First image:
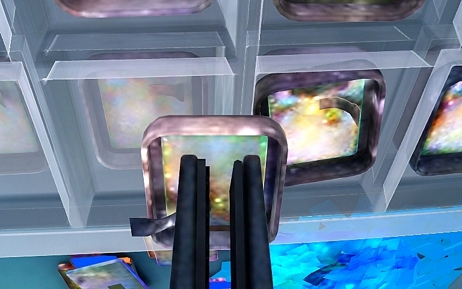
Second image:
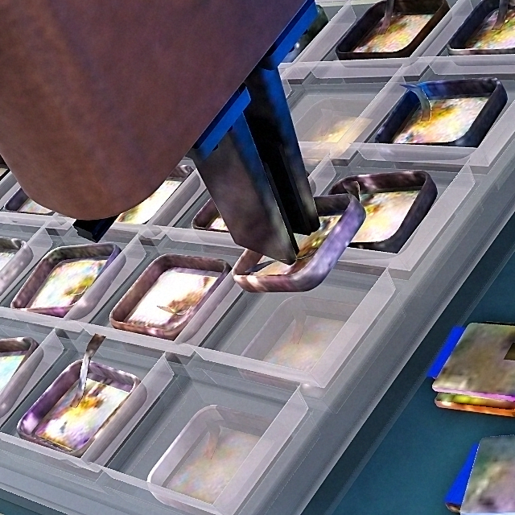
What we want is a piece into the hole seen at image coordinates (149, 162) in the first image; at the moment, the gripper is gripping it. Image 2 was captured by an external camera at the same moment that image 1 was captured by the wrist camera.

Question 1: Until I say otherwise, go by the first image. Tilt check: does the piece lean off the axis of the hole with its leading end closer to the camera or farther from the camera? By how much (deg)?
Farther, 9 degrees

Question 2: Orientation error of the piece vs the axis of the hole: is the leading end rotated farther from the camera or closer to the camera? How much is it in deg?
Farther, 9 degrees

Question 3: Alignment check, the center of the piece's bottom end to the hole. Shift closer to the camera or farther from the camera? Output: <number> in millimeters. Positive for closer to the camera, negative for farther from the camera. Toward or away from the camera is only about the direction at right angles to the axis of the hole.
+0.1

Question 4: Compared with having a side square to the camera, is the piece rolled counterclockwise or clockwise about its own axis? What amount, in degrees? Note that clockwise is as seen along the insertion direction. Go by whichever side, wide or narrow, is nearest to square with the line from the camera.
Clockwise, 1 degree

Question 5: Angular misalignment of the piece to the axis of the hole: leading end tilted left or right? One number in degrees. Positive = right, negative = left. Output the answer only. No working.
+3

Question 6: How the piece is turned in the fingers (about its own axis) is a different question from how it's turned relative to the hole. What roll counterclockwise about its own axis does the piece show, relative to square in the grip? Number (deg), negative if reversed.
+1
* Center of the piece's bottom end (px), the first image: (214, 176)
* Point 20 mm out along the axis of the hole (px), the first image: (147, 215)
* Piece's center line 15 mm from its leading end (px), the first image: (214, 211)
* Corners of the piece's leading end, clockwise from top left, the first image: (143, 112), (285, 112), (272, 228), (154, 229)
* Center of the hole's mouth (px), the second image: (283, 304)
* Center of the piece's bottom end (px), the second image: (306, 253)
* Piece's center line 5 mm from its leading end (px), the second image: (297, 243)
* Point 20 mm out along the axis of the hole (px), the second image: (256, 264)
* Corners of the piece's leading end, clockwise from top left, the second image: (296, 216), (375, 209), (317, 294), (240, 294)
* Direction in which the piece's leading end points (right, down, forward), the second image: [0.61, 0.67, 0.42]
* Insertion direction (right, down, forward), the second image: [0.48, 0.71, 0.52]
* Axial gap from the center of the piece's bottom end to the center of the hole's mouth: 6.4 mm
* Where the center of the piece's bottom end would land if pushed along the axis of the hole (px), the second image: (314, 265)
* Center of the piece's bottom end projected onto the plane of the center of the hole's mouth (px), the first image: (212, 160)
